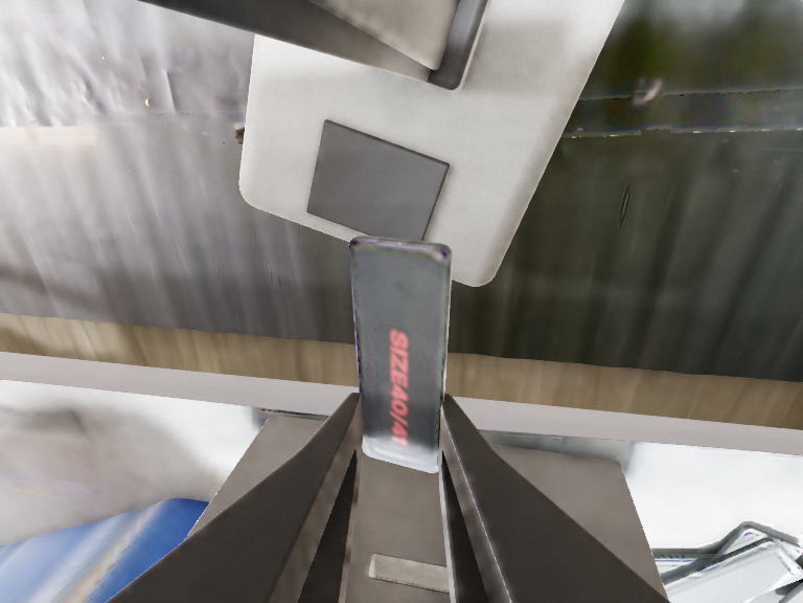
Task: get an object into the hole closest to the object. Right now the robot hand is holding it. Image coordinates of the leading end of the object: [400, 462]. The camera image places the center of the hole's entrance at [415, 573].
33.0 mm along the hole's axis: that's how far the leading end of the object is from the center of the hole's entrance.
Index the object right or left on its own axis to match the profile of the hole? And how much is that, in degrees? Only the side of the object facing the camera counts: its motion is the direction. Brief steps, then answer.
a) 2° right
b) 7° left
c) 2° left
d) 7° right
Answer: Across its leading end, its midline runs from [364, 453] to [438, 473]
Matched to the hole, that would run from [362, 456] to [439, 468]
So it's rolled about 7° left
Answer: d

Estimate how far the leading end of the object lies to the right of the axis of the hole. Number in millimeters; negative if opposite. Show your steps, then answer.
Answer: Leading end at [400, 462], hole at [415, 573]
Gap along the axis ≈ 33.0 mm
Pushed straight in, it lands at [401, 535]
Its miss has a component of 14.0 px left
Scale that way ≈ 3.18 px/mm
Offset = 14.0 / 3.18 = 4.4 mm
Answer: -4.4

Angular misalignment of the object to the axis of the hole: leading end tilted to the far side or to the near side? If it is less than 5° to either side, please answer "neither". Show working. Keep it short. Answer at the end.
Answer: If it were straight, the object would be seen about 42° from end-on
It's seen about 41° from end-on
Its tail end leans 42 - 41 = 1° to the near side, so its leading end points to the far side
Answer: neither

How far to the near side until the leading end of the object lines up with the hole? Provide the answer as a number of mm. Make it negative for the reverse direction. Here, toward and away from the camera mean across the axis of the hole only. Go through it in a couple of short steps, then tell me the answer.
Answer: Leading end at [400, 462], hole at [415, 573]
Gap along the axis ≈ 33.0 mm
Pushed straight in, it lands at [401, 535]
Its miss has a component of 38.2 px to the far side
Scale that way ≈ 3.19 px/mm
Offset = 38.2 / 3.19 = 12.0 mm
Answer: +12.0

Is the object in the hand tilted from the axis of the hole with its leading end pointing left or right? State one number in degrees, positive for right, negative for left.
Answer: 0

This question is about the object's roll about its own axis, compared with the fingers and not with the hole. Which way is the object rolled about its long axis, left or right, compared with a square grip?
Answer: left
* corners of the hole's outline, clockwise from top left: [373, 553], [463, 570], [461, 595], [367, 576]
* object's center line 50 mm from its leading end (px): [399, 313]
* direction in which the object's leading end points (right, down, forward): [0.00, 0.88, 0.47]
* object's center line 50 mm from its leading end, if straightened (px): [398, 311]
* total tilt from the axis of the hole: 1°
